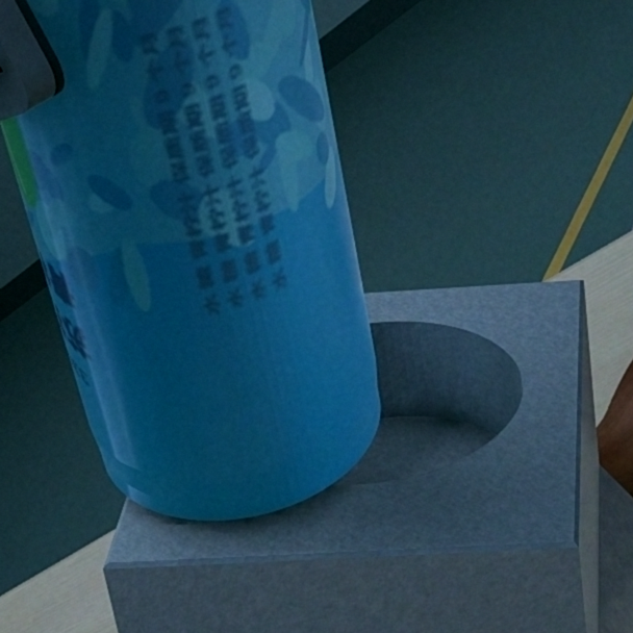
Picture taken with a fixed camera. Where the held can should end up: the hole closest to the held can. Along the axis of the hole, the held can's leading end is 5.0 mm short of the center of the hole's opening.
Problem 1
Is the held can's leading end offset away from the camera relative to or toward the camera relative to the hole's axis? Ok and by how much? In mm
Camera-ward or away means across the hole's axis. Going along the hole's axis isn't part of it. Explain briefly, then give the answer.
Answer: Leading end at (241,425), hole at (372,398)
Gap along the axis ≈ 5.0 mm
Pushed straight in, it lands at (245,448)
Its miss has a component of 28.4 px toward the camera
Scale that way ≈ 2.9 px/mm
Offset = 28.4 / 2.9 = 9.8 mm
Answer: Toward, 9.8 mm
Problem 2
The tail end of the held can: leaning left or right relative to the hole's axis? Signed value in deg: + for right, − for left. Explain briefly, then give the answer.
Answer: Leading end at (241,425)
50 mm back along its center line: (186,196)
If it were straight, that would be at (194,177)
The difference has a component of 9.8 px left
At about 6.01 px/mm, that's 9.8 / 6.01 = 1.6 mm
Its tail end leans asin(1.6 / 50) = 2° that way, so its leading end points right
Answer: -2
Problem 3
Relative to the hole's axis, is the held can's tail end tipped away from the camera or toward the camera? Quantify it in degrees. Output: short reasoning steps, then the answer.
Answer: If it were straight, the held can would be seen about 58° from end-on
It's seen about 51° from end-on
Its tail end leans 58 - 51 = 7° toward the camera, so its leading end points away from the camera
Answer: Toward, 7°
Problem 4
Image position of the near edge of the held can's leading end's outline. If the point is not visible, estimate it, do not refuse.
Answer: (253,517)
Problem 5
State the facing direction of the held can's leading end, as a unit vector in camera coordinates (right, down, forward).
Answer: [0.13, 0.77, 0.63]
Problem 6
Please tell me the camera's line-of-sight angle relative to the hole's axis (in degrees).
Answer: 58°
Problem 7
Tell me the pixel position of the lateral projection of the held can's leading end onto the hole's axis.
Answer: (369,375)
